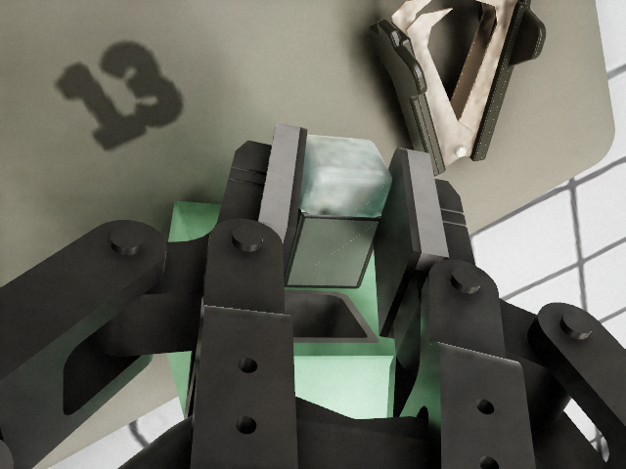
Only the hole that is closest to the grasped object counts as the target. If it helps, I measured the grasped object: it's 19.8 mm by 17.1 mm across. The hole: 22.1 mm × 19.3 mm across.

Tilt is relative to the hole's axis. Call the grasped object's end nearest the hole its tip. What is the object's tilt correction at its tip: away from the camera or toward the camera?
The tip needs 13° toward the camera.
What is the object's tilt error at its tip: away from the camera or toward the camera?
The tip is off by 13° away from the camera.
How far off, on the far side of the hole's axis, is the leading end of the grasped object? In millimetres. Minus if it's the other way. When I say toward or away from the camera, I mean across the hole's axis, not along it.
6.1
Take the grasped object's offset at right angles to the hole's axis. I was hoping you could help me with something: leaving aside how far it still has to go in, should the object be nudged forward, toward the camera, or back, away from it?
forward
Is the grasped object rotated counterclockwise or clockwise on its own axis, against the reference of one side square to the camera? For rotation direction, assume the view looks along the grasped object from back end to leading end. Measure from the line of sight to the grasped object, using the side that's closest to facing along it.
Counterclockwise
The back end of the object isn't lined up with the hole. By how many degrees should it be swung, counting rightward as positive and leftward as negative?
-2°
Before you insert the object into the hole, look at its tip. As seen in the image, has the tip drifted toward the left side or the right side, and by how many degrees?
The left side, 2 degrees
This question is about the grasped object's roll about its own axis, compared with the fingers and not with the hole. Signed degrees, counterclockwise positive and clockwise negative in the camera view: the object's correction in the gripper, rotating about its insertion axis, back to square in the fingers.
-15°
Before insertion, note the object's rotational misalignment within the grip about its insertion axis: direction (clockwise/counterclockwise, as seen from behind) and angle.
Counterclockwise, 15°
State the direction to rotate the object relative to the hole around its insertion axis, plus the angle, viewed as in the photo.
counterclockwise, 3°
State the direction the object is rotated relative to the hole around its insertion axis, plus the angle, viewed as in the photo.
clockwise, 3°
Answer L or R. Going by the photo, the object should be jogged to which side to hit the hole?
R
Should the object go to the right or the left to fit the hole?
It should go to the right.
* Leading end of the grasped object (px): [312, 266]
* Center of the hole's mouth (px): [311, 314]
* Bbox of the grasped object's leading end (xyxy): [266, 242, 360, 290]
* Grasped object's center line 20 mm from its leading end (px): [332, 199]
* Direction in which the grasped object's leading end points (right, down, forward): [-0.22, 0.78, 0.59]
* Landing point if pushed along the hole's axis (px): [304, 300]
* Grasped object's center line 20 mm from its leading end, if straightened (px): [332, 189]
